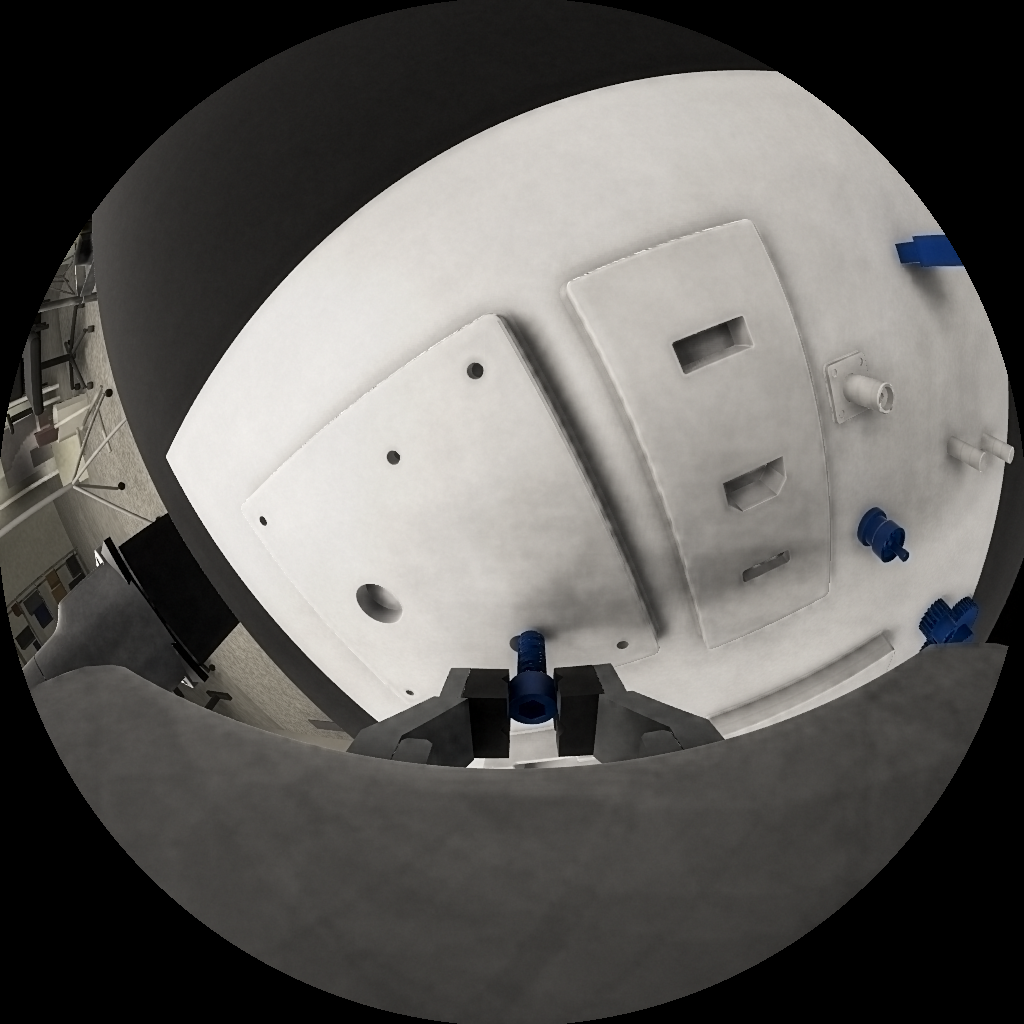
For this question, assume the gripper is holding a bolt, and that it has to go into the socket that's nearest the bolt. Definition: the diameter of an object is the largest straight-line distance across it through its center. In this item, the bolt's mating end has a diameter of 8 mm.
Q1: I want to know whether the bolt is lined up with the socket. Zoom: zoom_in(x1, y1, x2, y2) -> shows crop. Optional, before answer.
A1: zoom_in(420, 590, 570, 740)
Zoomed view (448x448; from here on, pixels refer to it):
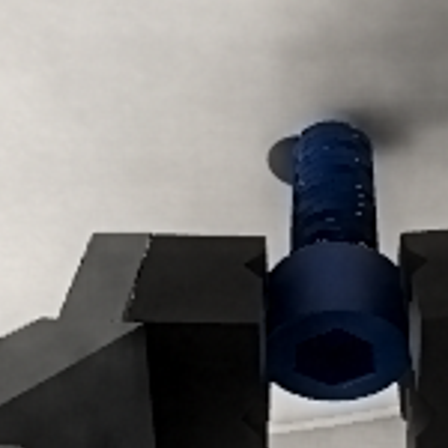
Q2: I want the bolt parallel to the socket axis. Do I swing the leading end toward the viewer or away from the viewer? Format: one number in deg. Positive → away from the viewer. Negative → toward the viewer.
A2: -9
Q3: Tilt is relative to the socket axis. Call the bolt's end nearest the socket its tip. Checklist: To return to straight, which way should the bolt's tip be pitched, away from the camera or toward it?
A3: The tip should be pitched 9° toward the camera.
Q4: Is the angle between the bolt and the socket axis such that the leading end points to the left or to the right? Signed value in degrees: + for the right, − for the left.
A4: -5
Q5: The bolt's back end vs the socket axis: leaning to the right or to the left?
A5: right
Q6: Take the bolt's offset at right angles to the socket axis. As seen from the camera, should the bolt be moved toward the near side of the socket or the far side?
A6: far
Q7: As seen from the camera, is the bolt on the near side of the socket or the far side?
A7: near
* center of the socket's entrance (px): (309, 163)
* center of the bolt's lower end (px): (332, 148)
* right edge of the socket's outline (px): (350, 169)
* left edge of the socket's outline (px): (268, 158)
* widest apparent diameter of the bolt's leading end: 79 px
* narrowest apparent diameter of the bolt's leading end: 60 px
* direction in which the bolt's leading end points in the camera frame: [0.03, -0.32, 0.95]
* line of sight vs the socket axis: 48°
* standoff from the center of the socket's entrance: 0.26 cm
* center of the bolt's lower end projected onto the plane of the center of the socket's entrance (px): (335, 130)
